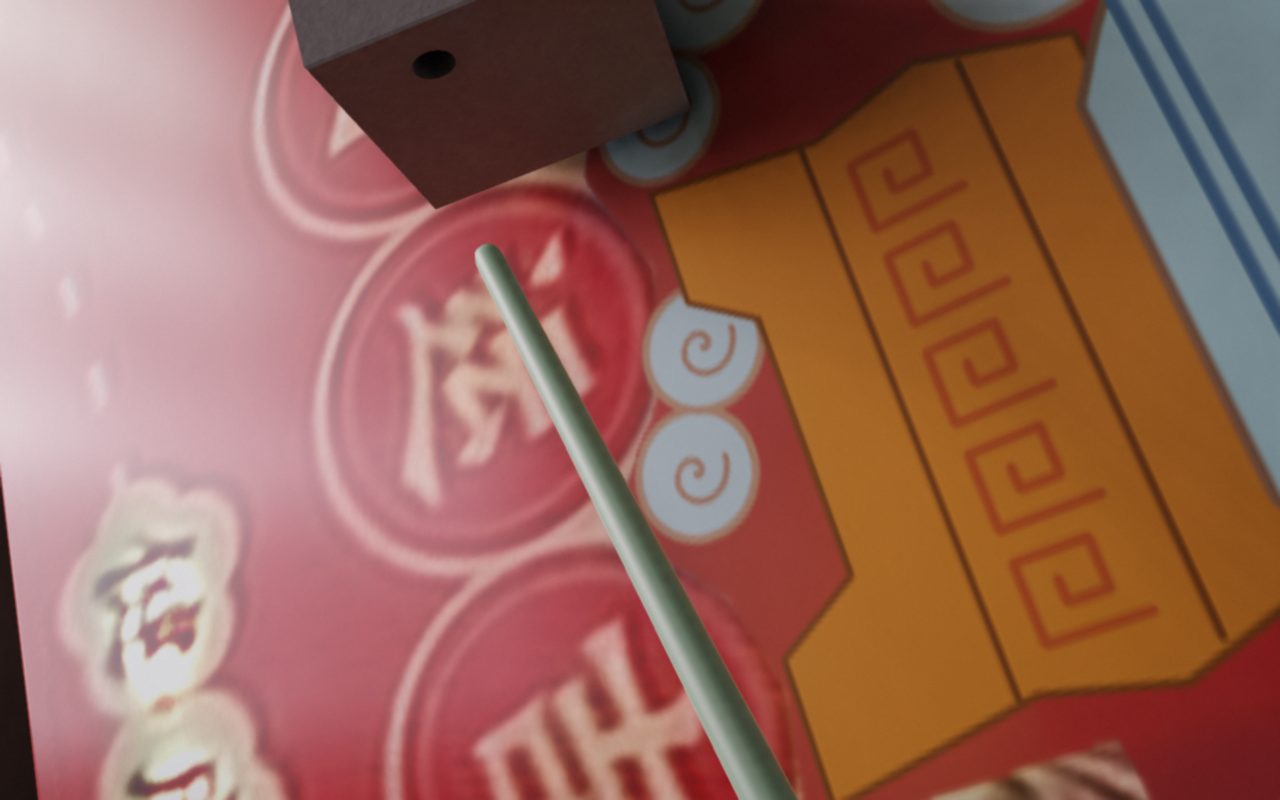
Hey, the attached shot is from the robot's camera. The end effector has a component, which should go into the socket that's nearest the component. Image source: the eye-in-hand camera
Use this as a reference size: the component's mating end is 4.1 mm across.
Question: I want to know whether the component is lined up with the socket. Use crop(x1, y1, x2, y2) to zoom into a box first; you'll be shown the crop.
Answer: crop(230, 0, 760, 530)
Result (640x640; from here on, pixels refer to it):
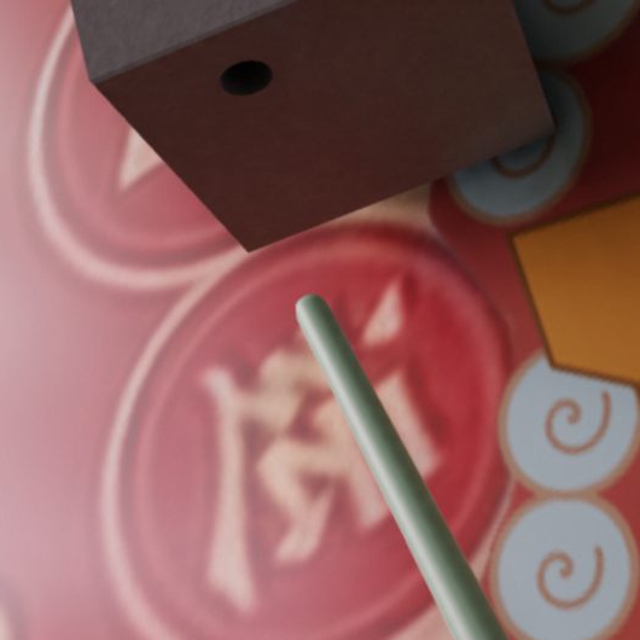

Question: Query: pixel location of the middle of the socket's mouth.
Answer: x=246, y=78

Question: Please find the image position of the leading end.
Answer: x=307, y=301

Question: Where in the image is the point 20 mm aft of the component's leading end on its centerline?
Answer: x=372, y=427

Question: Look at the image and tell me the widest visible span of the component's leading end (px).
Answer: 32

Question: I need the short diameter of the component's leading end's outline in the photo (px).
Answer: 22

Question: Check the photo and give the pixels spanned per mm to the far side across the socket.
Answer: 5.1

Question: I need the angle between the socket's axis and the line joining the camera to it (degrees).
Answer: 53

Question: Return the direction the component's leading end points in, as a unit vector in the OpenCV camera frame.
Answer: [-0.42, -0.73, 0.54]

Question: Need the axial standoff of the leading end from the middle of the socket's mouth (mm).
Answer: 33.8

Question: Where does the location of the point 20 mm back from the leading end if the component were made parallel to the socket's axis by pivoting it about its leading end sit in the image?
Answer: x=351, y=460

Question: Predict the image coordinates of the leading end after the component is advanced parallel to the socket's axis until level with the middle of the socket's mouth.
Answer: x=239, y=61

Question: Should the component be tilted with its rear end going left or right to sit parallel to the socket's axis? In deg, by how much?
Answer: 9 deg left

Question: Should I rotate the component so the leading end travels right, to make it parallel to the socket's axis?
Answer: Yes

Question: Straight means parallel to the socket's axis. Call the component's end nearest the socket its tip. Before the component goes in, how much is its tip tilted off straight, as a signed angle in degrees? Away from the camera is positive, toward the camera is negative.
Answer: +16°

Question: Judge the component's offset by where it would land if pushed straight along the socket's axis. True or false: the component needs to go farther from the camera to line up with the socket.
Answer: True

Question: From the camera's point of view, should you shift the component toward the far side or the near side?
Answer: The far side
